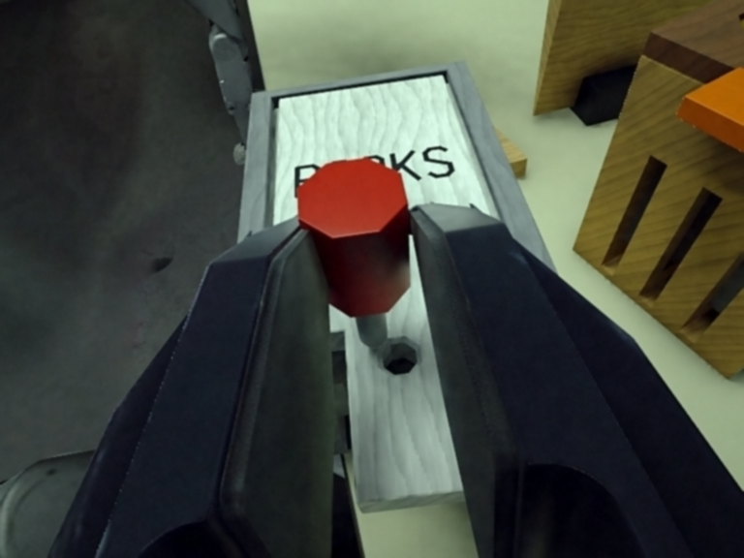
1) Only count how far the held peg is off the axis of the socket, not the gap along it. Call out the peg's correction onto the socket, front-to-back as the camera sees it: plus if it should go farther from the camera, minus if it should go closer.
-4 mm

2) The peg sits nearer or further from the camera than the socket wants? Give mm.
Further, 4 mm.

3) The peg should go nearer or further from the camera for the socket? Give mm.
Nearer, 4 mm.

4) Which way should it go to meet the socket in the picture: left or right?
Right

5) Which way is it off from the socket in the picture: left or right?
Left
